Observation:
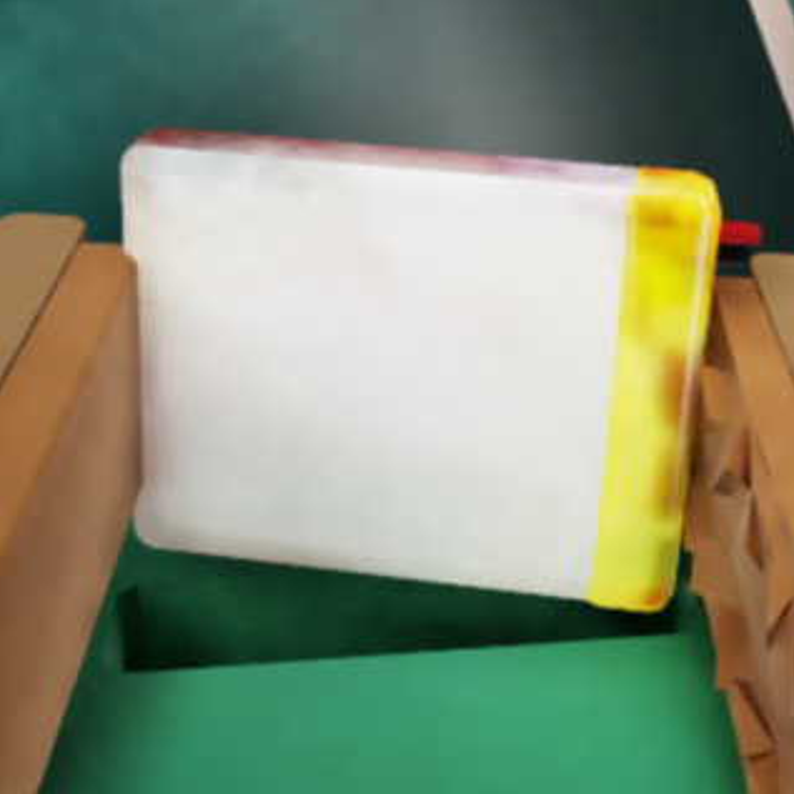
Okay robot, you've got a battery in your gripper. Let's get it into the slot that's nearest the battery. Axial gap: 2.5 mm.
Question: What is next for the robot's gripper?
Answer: Tilt the battery's tail end 4° left, pivoting on its leading end. Roll it 14° counterclockwise, as seen from its tail end. Then slide it straight in.
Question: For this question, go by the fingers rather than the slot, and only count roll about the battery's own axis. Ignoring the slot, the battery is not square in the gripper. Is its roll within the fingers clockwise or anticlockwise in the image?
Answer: Clockwise
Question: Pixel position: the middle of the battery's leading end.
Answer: (400, 566)
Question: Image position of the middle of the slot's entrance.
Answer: (405, 607)
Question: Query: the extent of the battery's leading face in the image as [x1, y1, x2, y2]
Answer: [129, 515, 671, 623]
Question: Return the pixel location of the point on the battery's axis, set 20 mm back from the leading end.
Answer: (420, 191)
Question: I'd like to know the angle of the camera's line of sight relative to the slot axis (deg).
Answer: 55°
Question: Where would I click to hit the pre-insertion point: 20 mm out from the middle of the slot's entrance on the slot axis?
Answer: (399, 241)
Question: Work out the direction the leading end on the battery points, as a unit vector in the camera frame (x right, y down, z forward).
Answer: [-0.06, 0.96, 0.27]
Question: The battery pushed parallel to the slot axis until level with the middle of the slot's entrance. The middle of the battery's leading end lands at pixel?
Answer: (401, 608)
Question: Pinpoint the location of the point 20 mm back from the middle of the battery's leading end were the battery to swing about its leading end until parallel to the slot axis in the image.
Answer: (393, 192)
